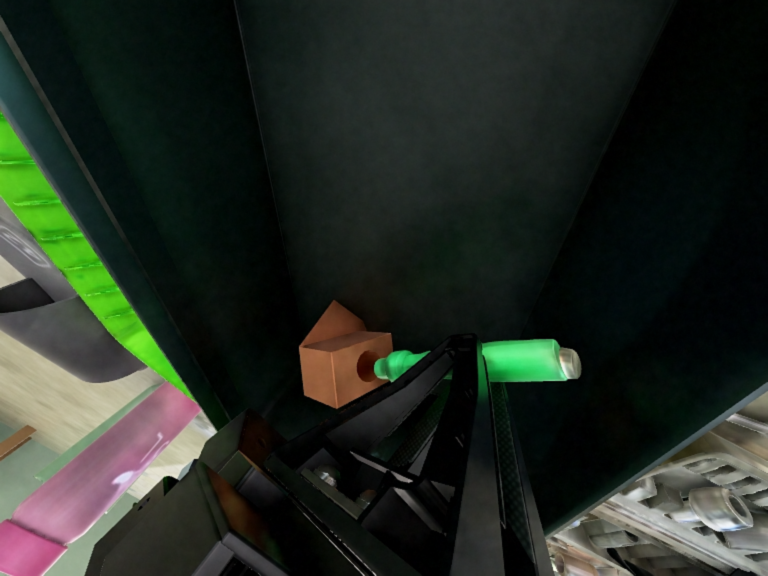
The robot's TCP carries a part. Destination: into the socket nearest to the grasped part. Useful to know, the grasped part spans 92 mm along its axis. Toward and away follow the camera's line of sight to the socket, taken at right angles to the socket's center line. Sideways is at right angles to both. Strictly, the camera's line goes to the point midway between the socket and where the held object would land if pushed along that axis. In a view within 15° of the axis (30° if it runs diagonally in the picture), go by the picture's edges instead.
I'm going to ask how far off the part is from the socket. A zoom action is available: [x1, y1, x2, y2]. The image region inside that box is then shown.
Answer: [330, 300, 430, 400]
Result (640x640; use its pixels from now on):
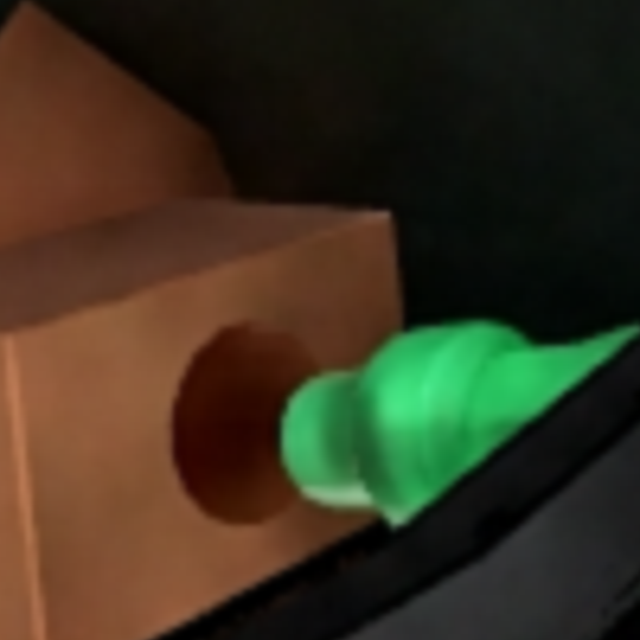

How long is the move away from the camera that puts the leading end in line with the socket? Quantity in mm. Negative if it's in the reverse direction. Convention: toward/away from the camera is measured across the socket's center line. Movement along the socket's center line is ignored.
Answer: +1

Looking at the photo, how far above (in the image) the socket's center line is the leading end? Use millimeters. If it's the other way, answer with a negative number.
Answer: 0

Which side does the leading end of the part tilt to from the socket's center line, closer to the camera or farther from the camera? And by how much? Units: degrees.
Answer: 5° farther

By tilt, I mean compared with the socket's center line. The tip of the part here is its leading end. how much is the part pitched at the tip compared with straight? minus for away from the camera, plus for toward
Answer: -5°

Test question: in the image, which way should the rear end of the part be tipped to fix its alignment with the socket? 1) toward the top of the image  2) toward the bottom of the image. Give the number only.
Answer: 2

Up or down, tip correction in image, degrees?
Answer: Up 9°
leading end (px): (327, 440)
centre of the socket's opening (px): (252, 421)
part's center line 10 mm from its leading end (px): (408, 436)
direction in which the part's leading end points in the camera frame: [-0.70, 0.25, 0.67]
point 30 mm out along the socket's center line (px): (505, 471)
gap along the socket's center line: 11 mm
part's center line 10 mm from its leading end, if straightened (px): (412, 457)
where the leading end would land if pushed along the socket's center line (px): (245, 423)
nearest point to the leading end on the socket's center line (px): (335, 438)
